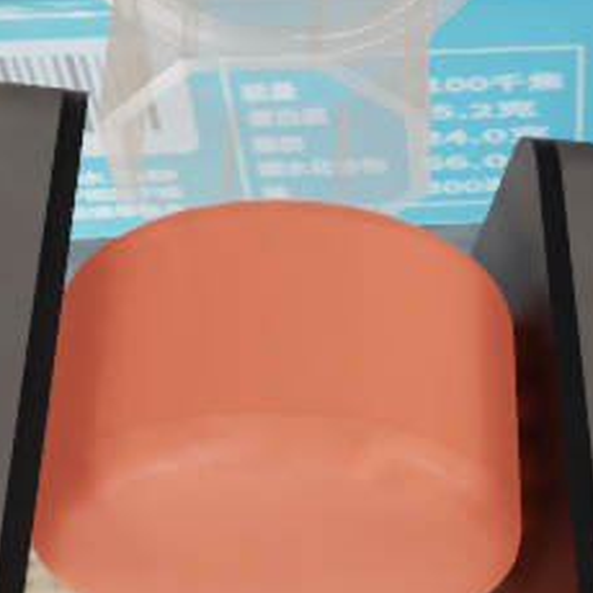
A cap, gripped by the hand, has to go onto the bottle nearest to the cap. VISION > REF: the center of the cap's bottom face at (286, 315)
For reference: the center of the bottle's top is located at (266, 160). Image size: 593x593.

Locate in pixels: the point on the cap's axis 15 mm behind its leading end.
(276, 535)
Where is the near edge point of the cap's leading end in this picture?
(294, 187)
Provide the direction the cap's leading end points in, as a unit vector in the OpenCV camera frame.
[0.00, -0.73, 0.68]
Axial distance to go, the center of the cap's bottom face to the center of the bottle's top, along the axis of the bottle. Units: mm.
12.4 mm
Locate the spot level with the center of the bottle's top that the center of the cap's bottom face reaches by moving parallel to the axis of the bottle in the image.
(293, 160)
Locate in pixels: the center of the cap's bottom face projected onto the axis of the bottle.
(258, 314)
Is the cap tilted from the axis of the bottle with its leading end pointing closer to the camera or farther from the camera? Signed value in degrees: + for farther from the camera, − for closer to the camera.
-1.0
